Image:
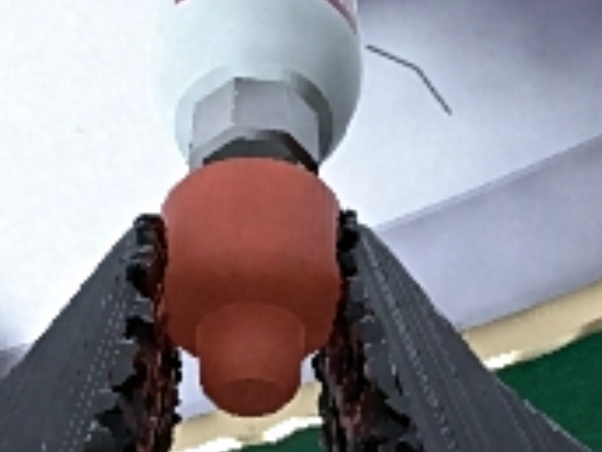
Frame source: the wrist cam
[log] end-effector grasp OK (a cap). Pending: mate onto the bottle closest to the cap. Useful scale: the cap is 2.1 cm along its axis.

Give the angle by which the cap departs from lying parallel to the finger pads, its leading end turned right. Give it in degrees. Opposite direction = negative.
0
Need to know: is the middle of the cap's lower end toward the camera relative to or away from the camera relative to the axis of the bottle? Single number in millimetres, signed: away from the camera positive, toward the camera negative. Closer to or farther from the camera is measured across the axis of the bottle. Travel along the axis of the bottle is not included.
2.0
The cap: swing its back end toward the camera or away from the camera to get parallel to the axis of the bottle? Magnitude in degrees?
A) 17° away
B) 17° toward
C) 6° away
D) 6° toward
D
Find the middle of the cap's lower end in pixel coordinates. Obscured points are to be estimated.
(251, 223)
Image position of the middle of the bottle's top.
(252, 181)
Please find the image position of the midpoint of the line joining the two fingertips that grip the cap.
(249, 261)
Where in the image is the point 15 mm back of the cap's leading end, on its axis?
(250, 343)
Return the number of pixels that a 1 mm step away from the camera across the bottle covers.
7.4
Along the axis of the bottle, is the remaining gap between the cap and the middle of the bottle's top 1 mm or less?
No
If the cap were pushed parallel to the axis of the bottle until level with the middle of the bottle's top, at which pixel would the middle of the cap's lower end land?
(251, 196)
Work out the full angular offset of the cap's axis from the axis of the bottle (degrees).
6°
